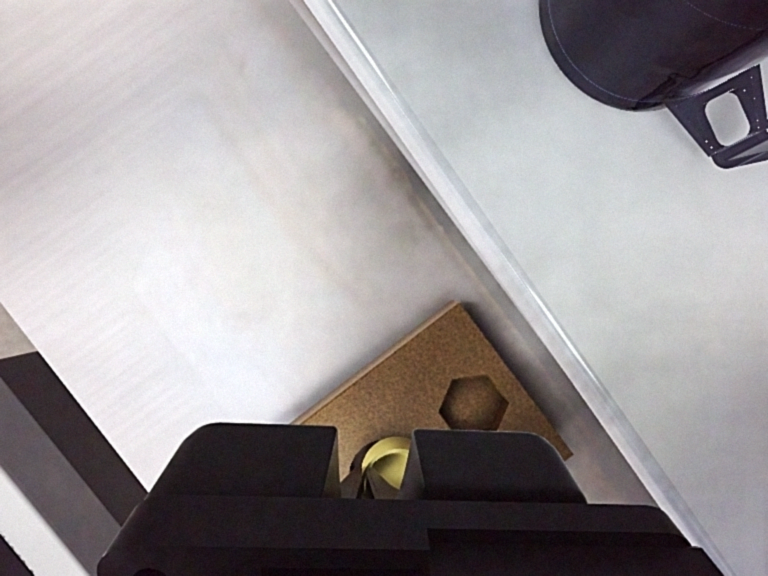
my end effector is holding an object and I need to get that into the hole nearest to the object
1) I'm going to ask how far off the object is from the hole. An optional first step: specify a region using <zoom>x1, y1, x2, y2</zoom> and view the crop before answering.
<zoom>280, 380, 460, 560</zoom>
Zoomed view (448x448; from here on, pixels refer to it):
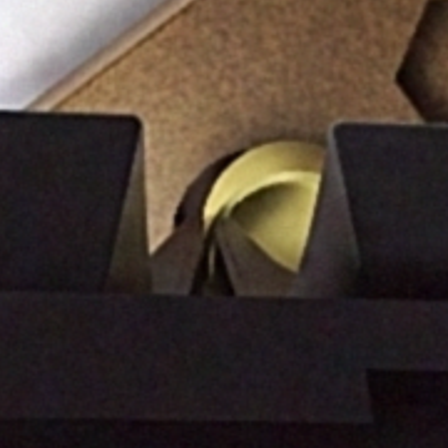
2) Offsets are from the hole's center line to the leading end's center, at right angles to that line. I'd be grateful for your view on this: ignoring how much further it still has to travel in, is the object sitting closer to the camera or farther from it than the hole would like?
closer
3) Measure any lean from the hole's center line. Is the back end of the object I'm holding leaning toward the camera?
Yes.
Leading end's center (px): (288, 224)
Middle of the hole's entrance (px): (262, 237)
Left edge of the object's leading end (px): (203, 234)
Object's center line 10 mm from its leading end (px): (292, 255)
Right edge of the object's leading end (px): (374, 215)
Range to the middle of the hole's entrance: 17.8 cm
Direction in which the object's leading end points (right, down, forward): [-0.03, 0.01, 1.00]
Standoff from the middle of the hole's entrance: 1 mm
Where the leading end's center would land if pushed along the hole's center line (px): (288, 220)
